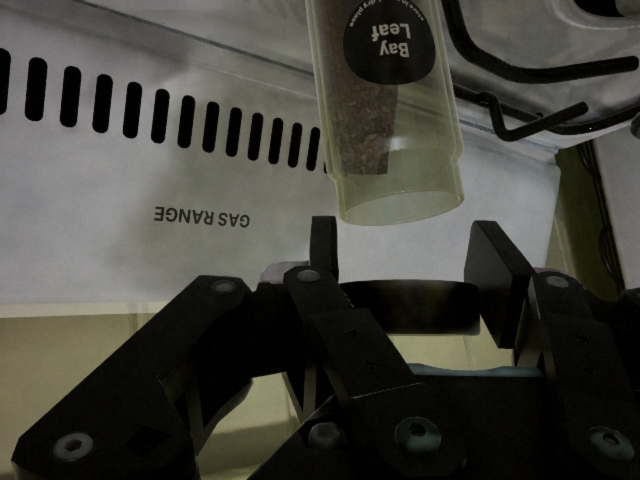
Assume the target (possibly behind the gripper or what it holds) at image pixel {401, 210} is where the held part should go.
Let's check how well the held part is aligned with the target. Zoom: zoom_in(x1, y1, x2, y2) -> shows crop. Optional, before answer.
zoom_in(290, 110, 520, 340)
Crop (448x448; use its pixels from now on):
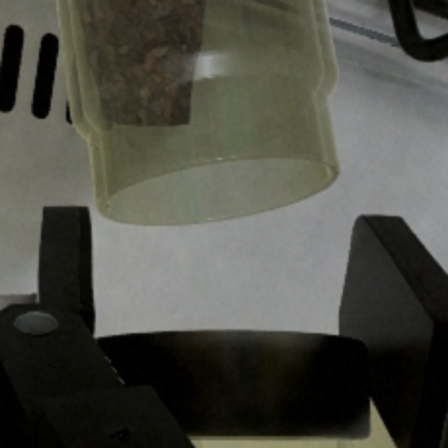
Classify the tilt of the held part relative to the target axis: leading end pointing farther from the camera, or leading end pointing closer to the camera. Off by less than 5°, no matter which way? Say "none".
none
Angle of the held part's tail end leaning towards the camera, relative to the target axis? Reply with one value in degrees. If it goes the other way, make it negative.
0
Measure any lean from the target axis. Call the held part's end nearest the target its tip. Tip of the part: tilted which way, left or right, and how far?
7° to the right
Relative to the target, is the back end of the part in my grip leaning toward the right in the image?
No
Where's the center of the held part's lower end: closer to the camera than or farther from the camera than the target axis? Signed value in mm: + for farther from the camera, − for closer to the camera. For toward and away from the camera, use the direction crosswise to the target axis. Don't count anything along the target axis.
0.3
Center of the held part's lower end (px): [218, 344]
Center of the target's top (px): [217, 195]
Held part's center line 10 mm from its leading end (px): [219, 411]
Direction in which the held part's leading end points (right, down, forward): [0.01, -0.98, 0.18]
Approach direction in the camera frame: [-0.11, -0.97, 0.21]
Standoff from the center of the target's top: 23.1 mm
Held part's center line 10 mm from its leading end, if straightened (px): [228, 410]
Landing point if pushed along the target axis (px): [197, 199]
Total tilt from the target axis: 7°
